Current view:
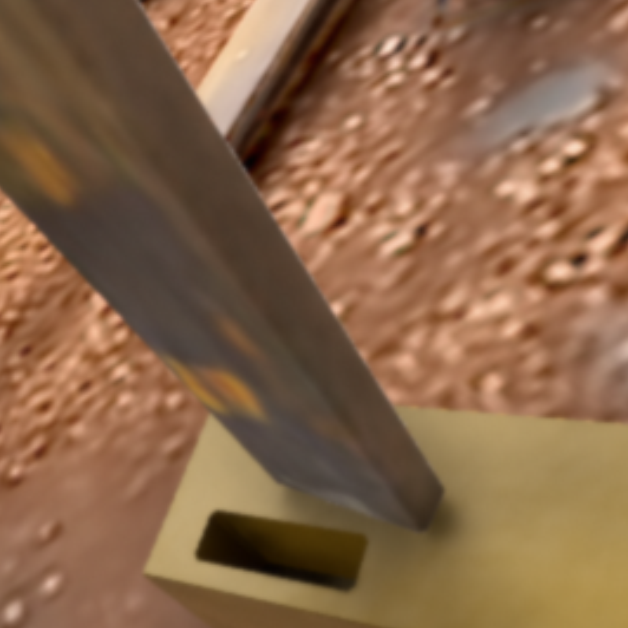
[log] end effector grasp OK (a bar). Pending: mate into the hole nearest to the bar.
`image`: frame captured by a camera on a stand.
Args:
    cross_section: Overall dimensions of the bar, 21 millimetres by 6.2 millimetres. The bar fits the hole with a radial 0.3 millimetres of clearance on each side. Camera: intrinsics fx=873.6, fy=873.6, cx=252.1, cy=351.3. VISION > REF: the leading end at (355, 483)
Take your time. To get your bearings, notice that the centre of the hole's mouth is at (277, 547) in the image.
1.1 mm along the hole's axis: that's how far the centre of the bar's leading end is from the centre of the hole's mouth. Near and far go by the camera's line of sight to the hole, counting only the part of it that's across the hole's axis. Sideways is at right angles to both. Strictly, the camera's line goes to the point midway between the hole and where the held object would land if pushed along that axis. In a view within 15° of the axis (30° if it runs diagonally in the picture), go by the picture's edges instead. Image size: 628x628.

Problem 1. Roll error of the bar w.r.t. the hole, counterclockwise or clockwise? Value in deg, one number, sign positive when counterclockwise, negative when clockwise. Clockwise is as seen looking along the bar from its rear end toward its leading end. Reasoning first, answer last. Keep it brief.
Across its leading end, its midline runs from (344, 507) to (366, 460)
Matched to the hole, that would run from (348, 508) to (362, 459)
So it's rolled about 10° clockwise
Answer: -10

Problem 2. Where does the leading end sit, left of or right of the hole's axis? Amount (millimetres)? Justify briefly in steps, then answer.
Leading end at (355, 483), hole at (277, 547)
Gap along the axis ≈ 1.1 mm
Pushed straight in, it lands at (358, 488)
Its miss has a component of 100.7 px right
Scale that way ≈ 8.54 px/mm
Offset = 100.7 / 8.54 = 11.8 mm
Answer: 11.8 mm right

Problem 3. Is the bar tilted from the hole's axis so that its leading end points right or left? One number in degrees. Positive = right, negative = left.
2

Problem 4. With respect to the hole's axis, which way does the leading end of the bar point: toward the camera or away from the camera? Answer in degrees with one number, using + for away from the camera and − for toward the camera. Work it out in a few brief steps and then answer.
If it were straight, the bar would be seen about 34° from end-on
It's seen about 33° from end-on
Its rear end leans 34 - 33 = 1° toward the camera, so its leading end points away from the camera
Answer: 1

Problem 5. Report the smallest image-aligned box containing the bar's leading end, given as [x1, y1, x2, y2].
[272, 438, 447, 535]

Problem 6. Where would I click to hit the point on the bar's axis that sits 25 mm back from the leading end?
(265, 370)

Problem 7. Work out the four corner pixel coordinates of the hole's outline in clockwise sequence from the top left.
(212, 508), (370, 535), (353, 593), (192, 559)

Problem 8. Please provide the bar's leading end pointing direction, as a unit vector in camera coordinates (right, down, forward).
[0.43, 0.54, 0.72]

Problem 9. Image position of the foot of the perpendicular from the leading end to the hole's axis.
(273, 543)
